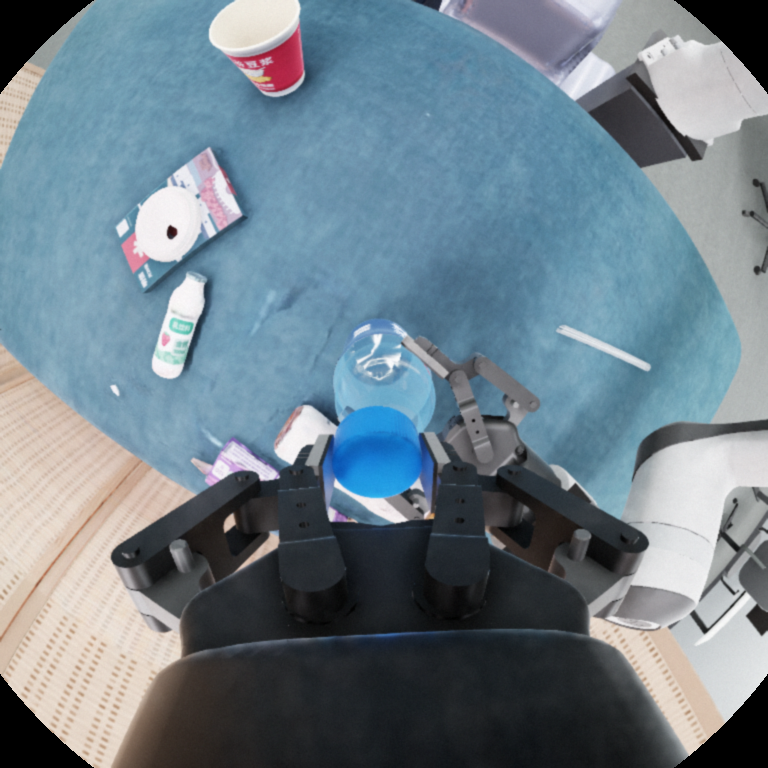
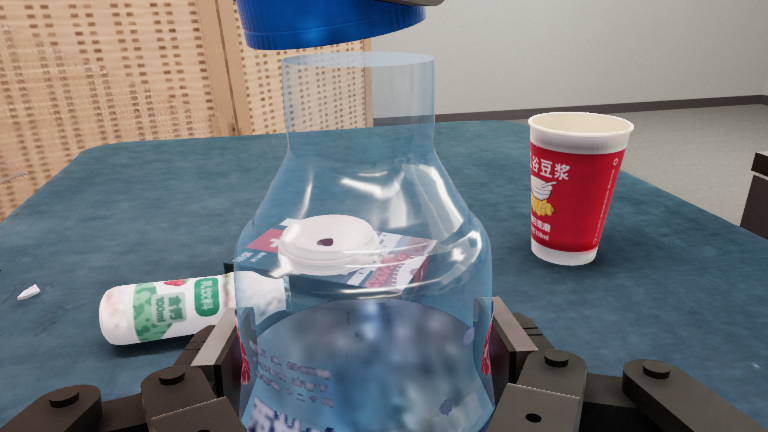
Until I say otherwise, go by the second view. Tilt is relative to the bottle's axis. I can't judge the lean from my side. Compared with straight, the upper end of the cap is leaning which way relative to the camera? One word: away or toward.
toward

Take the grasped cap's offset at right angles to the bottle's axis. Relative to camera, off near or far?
Far

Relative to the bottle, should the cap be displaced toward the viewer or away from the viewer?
Toward the viewer

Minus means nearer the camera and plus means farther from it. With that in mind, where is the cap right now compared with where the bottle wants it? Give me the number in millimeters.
+5.7 mm

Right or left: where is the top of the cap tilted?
left

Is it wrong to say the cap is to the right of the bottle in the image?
Yes

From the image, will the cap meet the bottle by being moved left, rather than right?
No

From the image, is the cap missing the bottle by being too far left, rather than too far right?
Yes
